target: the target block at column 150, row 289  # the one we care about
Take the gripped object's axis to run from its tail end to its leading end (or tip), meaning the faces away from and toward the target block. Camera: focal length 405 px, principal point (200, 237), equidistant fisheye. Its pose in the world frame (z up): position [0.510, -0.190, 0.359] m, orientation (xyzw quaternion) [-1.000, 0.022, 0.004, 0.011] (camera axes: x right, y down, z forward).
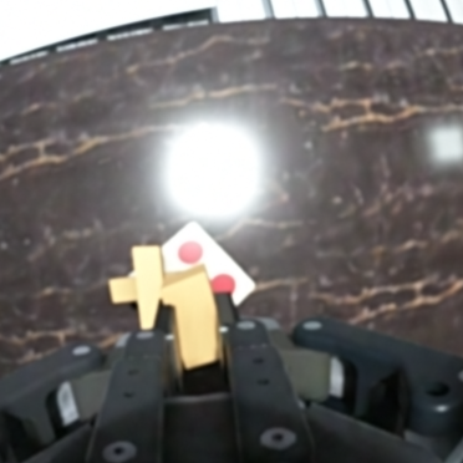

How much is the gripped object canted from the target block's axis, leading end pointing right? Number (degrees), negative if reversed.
0
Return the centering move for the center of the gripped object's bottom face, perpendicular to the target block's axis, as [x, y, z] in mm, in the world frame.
[-22.6, 5.4, 0.0]
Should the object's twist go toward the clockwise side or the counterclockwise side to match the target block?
clockwise
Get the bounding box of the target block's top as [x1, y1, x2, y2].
[132, 245, 168, 332]
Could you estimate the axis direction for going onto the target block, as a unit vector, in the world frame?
[0.00, 0.00, -1.00]
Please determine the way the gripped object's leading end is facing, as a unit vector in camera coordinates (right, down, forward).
[0.00, -0.22, 0.98]
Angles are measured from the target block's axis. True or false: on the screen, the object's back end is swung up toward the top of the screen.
False
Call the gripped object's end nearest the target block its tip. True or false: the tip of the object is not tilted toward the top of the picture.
False
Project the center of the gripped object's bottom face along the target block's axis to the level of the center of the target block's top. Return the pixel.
(197, 298)
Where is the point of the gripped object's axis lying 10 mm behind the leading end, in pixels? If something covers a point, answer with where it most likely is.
(195, 318)
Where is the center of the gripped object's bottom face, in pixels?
(195, 308)
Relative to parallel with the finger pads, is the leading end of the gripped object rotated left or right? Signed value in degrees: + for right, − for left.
2
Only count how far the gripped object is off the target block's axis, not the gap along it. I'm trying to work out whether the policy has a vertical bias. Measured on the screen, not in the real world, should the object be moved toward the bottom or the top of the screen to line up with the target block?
Top
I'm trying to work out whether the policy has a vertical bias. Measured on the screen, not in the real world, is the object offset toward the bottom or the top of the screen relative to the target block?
Bottom
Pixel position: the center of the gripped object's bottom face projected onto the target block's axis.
(140, 297)
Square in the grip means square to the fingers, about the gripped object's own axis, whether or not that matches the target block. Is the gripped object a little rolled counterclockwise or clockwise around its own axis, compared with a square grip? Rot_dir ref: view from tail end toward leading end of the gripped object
Counterclockwise
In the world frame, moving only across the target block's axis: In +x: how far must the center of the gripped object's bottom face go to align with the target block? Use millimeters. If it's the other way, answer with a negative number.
-22.6
